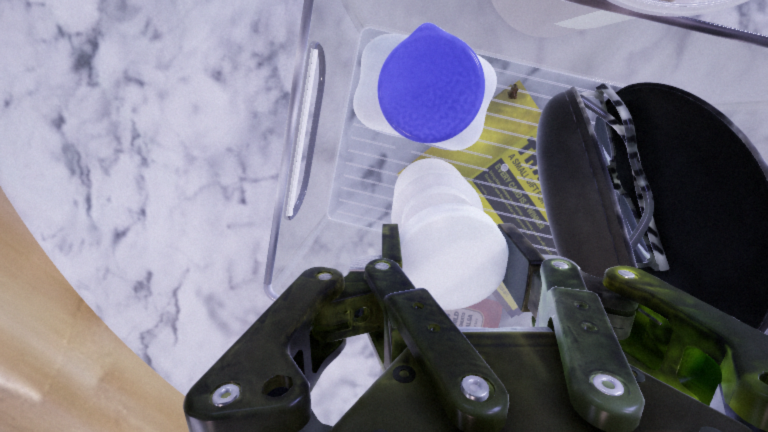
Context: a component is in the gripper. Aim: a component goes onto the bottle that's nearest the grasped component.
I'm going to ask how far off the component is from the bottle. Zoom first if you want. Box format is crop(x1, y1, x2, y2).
crop(340, 130, 550, 340)
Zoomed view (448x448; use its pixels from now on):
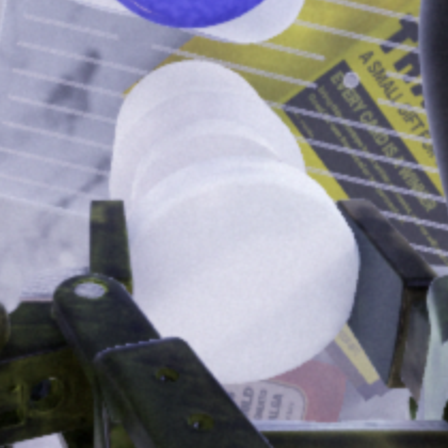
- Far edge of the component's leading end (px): (257, 346)
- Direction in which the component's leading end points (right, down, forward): [-0.02, -0.43, 0.90]
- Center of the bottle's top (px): (215, 215)
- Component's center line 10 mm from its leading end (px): (239, 285)
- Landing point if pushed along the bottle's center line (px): (216, 214)

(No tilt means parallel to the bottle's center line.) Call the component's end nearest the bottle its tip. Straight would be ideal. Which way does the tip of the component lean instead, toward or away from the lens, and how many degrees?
Toward the lens, 10°

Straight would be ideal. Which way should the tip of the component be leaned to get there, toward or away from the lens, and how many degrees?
Away from the lens, 10°
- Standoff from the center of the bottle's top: 2.96 cm

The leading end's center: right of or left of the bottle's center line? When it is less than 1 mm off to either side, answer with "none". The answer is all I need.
none
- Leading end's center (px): (230, 259)
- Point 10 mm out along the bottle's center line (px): (220, 229)
